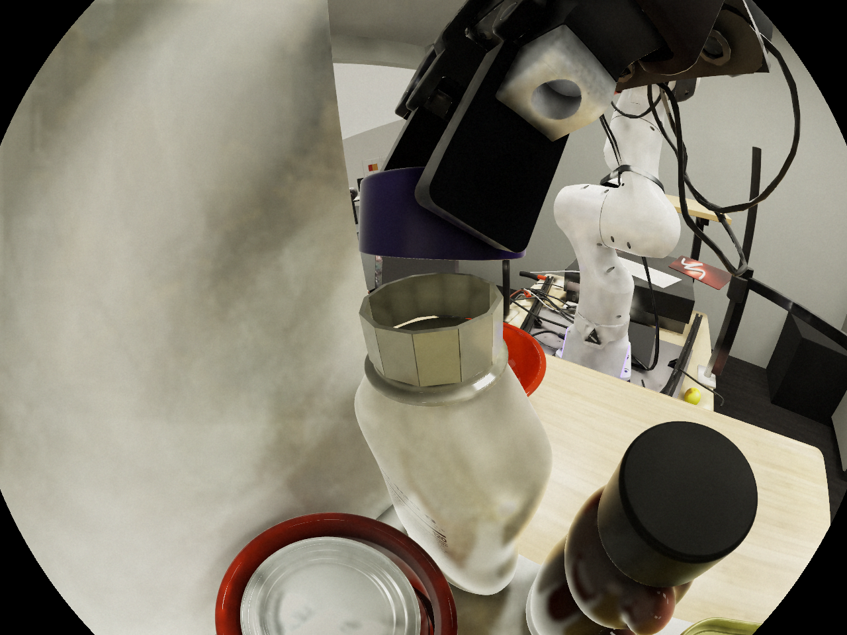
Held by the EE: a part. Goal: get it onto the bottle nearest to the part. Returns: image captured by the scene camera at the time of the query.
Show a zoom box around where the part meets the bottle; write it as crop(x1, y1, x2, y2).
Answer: crop(330, 130, 660, 460)
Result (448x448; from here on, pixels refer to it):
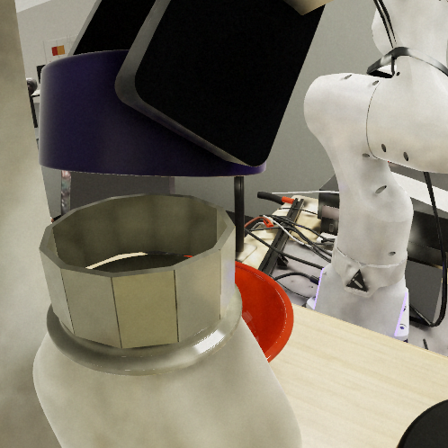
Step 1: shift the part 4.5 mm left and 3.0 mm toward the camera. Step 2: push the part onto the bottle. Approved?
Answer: No. Swing the part's upper end 7° left and 11° toward the camera, pivoting on its leading end. Then make that move, and guide it straight on.
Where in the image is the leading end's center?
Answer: (153, 164)
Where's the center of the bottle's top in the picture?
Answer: (135, 226)
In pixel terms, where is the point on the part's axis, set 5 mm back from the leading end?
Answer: (154, 136)
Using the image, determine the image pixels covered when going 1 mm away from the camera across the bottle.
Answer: 2.2
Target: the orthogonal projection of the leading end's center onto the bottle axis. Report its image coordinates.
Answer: (129, 171)
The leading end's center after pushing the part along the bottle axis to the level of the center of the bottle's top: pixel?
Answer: (158, 217)
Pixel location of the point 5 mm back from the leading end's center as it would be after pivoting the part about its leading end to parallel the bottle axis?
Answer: (151, 137)
